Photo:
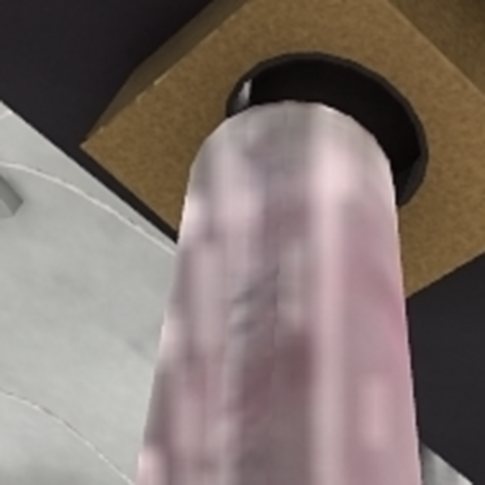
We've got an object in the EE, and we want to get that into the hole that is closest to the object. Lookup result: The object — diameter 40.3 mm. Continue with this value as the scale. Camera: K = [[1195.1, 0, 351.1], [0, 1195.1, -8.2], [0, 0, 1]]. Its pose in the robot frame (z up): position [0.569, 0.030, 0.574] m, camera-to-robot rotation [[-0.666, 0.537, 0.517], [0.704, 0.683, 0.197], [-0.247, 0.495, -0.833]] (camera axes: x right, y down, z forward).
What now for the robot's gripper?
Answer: Tilt the object's back end 12 deg to the left and 12 deg further from the camera, pivoting on its leading end. Shift the object 2.1 mm to the right. Then push it straight in.

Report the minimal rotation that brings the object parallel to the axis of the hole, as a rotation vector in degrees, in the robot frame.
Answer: [6, 16, 0]

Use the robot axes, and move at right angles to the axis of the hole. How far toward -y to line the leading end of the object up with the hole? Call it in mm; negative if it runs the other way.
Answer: -1.8
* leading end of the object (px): (291, 190)
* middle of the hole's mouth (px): (324, 141)
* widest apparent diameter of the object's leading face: 203 px
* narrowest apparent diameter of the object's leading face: 171 px
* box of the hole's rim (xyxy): [232, 59, 419, 216]
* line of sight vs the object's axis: 33 deg
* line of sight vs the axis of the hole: 41 deg
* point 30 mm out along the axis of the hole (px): (282, 235)
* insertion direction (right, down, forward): [0.25, -0.50, 0.83]

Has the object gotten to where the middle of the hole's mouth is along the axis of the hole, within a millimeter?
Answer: no
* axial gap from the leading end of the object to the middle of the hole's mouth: 17.4 mm
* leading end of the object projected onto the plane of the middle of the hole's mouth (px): (315, 138)
